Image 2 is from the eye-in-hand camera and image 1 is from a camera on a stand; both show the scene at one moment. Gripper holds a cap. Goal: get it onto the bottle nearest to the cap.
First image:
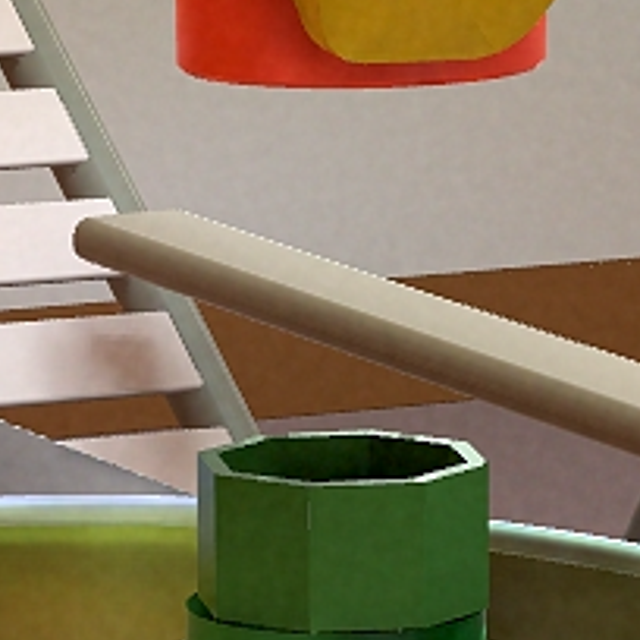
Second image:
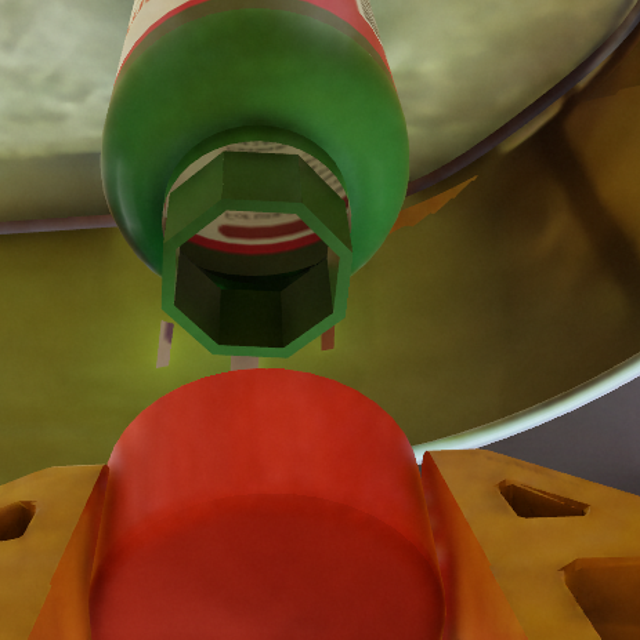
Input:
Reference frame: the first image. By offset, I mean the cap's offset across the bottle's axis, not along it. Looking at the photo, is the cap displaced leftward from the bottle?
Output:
No
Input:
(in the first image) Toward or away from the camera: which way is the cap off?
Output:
Away from the camera
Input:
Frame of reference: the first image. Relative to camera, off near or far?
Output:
Far
